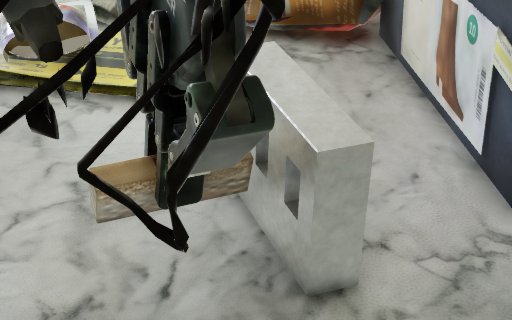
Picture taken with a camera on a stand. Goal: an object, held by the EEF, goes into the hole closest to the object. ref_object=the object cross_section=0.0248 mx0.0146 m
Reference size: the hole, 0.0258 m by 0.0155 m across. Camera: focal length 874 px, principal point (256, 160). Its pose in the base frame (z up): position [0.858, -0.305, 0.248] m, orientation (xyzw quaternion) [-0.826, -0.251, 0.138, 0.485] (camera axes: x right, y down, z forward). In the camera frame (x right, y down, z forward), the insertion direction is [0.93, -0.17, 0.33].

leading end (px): (246, 164)
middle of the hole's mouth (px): (261, 148)
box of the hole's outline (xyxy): [255, 117, 269, 179]
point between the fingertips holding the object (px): (172, 188)
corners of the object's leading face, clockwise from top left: (243, 136), (254, 158), (248, 191), (238, 169)
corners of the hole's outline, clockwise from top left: (256, 117), (269, 132), (267, 179), (255, 163)
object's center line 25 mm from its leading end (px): (196, 174)
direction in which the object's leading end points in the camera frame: [0.93, -0.19, 0.32]
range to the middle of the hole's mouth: 41.9 cm
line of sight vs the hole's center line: 70°
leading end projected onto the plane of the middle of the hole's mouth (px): (260, 161)

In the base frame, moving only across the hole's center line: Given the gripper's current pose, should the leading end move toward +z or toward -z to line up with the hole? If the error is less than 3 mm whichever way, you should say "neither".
+z

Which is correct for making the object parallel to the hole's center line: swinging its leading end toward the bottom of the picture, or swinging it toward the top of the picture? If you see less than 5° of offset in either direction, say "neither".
neither

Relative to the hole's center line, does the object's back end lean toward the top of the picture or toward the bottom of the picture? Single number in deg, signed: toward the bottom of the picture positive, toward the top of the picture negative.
1

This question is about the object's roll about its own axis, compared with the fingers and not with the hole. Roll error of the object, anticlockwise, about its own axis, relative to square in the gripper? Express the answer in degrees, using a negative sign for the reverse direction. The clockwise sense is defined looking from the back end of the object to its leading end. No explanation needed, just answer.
-7

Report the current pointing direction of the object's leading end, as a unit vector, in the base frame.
[0.57, 0.82, 0.03]

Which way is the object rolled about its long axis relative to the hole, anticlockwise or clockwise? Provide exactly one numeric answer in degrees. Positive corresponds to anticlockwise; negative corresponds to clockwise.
-19

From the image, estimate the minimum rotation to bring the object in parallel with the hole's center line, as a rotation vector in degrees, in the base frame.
[-1, 1, 0]

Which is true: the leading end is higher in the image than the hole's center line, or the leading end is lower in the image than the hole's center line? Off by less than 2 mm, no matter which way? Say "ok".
lower

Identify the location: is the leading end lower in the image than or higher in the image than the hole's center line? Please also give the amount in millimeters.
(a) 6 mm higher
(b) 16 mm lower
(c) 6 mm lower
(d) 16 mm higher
c

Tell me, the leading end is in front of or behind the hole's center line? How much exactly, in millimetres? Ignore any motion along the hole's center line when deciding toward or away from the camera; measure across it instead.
behind, 6 mm

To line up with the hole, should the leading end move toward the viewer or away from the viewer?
toward
